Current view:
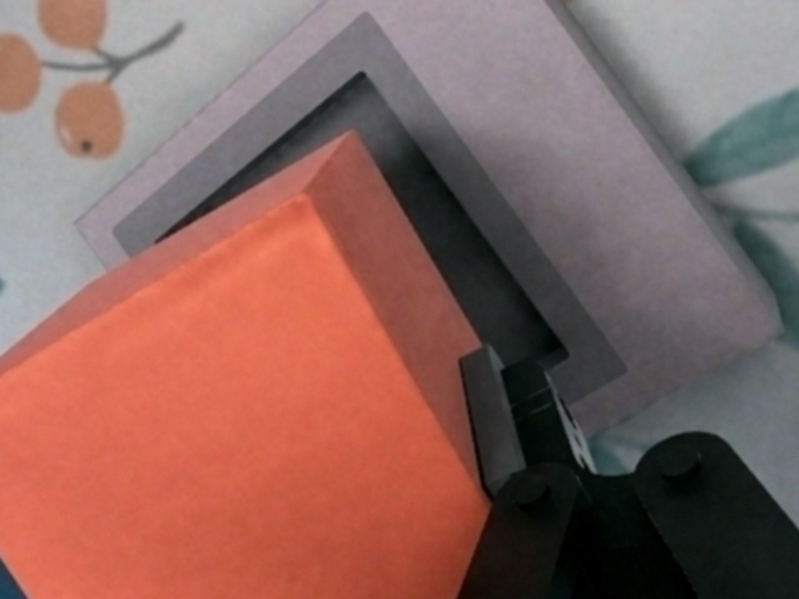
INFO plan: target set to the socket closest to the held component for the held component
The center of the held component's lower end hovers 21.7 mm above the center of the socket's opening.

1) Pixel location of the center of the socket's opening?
x=344, y=299
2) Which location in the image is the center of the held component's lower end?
x=303, y=360
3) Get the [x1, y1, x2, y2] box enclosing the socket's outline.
[145, 68, 573, 499]
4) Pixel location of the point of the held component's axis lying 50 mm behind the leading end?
x=258, y=478
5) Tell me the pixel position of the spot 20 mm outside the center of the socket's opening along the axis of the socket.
x=311, y=329
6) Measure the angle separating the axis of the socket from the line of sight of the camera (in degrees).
27°
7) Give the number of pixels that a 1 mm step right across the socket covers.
4.2
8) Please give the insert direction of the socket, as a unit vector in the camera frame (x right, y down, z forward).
[0.33, -0.25, 0.91]
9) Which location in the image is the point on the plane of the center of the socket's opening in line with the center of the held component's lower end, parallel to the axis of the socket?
x=339, y=326
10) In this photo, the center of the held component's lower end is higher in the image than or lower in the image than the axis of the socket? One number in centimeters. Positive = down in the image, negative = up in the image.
+0.65
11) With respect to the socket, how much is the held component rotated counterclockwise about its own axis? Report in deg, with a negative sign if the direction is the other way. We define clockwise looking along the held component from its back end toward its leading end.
-8
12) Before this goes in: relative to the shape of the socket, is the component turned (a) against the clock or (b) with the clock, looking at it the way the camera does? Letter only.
b
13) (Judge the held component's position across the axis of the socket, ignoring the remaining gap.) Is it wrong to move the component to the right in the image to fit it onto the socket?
No
